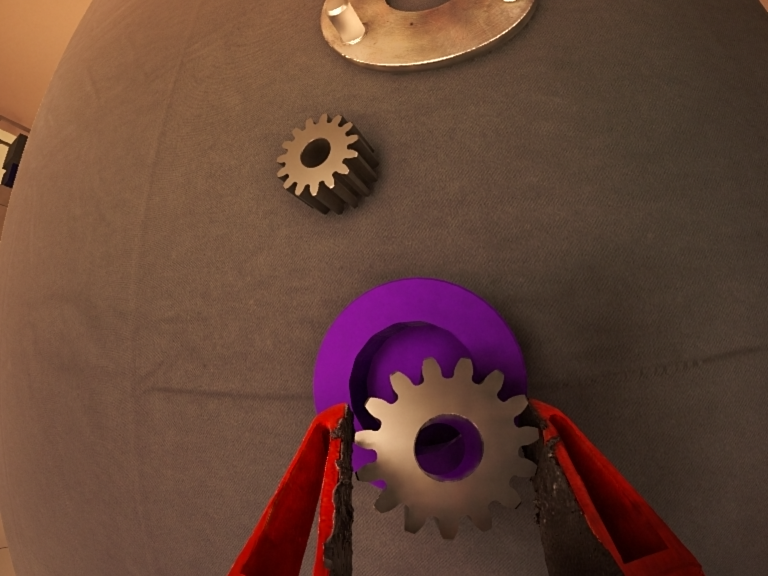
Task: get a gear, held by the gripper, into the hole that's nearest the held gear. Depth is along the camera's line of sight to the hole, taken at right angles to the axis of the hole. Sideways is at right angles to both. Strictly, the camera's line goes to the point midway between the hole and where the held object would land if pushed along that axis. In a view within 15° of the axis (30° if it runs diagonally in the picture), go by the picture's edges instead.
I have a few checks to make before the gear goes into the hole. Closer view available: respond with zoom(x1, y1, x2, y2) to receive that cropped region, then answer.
zoom(310, 200, 670, 560)
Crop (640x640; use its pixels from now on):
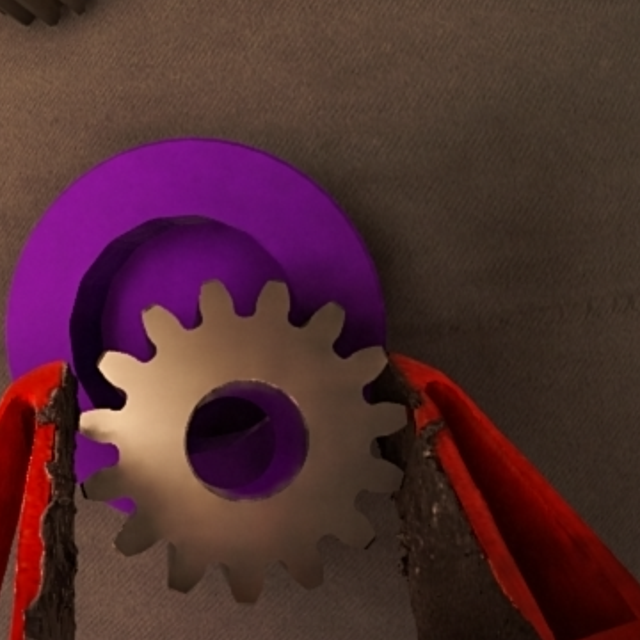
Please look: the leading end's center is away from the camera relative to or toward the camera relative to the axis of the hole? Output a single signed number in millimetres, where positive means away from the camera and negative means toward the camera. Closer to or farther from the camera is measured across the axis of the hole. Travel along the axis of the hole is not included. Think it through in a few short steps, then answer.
Leading end at (229, 442), hole at (180, 335)
Gap along the axis ≈ 10.5 mm
Pushed straight in, it lands at (241, 429)
Its miss has a component of 7.3 px toward the camera
Scale that way ≈ 5.56 px/mm
Offset = 7.3 / 5.56 = 1.3 mm
Answer: -1.3
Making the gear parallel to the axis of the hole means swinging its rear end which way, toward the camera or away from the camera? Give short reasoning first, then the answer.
Leading end at (229, 442)
20 mm back along its center line: (242, 441)
If it were straight, that would be at (196, 473)
The difference has a component of 52.6 px toward the camera
At about 7.29 px/mm, that's 52.6 / 7.29 = 7.2 mm
Its rear end leans asin(7.2 / 20) = 21° that way, so its leading end points away from the camera
Answer: away
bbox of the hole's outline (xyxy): [69, 215, 301, 453]
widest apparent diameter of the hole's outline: 240 px
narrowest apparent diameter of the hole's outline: 231 px
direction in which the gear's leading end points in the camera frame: [0.05, 0.40, 0.91]
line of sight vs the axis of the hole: 16 degrees
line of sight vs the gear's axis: 5 degrees
